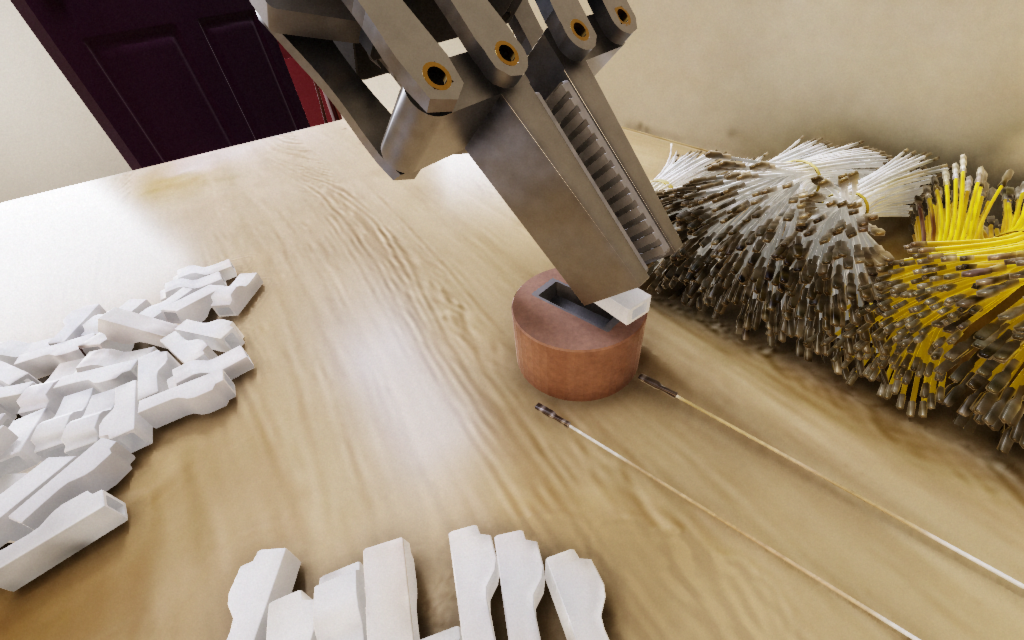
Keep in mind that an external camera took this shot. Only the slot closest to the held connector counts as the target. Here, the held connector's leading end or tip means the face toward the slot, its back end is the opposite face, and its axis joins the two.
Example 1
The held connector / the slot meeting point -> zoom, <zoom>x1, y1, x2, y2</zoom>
<zoom>430, 210, 690, 470</zoom>
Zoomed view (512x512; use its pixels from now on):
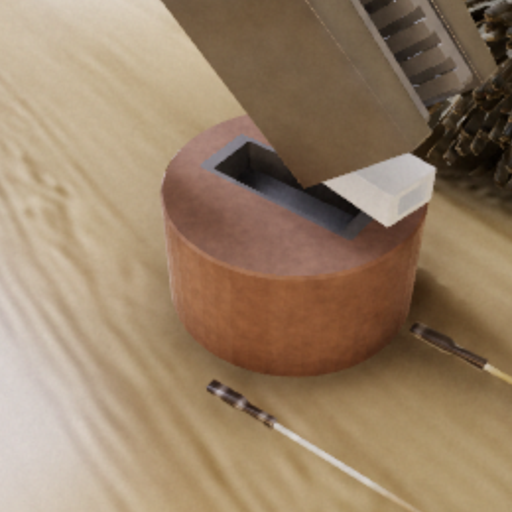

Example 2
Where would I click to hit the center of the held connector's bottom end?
(347, 173)

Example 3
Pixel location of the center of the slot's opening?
(291, 182)

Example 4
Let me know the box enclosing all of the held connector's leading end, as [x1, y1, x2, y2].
[270, 125, 432, 229]

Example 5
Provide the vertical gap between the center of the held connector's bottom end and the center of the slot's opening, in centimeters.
0.66

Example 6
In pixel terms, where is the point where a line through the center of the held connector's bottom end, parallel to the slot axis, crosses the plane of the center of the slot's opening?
(344, 203)

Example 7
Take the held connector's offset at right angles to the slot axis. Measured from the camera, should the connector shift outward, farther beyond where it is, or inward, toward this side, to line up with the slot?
Outward

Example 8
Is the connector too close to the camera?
Yes.

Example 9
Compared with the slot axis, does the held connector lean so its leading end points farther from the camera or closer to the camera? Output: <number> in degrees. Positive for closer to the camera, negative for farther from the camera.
-1

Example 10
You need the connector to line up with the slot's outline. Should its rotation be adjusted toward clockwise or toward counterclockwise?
It should be adjusted toward counterclockwise.

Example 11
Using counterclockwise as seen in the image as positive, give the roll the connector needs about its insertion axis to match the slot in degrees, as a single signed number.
12

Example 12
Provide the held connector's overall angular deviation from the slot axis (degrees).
2
